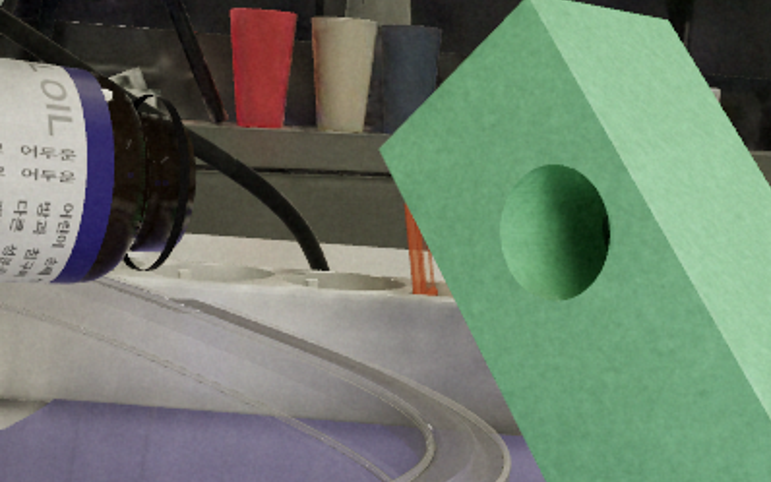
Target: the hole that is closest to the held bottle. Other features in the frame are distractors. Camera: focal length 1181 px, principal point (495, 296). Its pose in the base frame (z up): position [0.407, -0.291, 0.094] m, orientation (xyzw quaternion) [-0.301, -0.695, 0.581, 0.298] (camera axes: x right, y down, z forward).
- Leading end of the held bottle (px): (165, 184)
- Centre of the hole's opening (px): (553, 233)
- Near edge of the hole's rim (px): (610, 232)
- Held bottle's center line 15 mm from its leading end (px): (36, 174)
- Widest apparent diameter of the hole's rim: 137 px
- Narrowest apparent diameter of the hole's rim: 109 px
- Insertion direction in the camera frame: [0.64, -0.07, 0.76]
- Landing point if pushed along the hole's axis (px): (608, 183)
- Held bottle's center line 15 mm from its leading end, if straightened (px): (47, 185)
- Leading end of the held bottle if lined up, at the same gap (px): (110, 257)
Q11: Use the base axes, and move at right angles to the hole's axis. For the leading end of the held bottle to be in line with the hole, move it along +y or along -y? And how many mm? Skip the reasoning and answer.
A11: -y, 11 mm
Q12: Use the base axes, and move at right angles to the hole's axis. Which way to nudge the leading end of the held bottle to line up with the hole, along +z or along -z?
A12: -z
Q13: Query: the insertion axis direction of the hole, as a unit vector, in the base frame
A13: [-1.00, 0.00, 0.00]
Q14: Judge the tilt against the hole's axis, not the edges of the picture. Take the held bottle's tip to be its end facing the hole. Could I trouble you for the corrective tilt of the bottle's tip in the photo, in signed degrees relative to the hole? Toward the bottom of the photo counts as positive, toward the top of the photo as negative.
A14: -5°
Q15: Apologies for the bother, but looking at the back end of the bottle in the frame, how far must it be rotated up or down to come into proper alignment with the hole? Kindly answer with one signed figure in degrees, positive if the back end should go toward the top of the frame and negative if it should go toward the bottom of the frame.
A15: -5°
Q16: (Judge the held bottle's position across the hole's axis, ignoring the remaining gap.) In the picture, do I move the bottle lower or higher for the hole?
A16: Move it lower in the picture.
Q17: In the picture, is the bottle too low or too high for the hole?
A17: It's too high in the picture.
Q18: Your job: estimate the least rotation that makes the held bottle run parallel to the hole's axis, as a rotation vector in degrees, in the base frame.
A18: [0, 4, 11]
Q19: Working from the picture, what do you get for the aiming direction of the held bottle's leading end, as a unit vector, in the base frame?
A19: [-0.98, 0.18, -0.06]
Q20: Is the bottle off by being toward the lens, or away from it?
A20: Toward the lens, 12 mm.
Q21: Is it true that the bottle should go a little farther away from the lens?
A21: Yes
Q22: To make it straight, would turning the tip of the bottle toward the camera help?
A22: No
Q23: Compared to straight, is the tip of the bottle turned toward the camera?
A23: Yes
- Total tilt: 11°
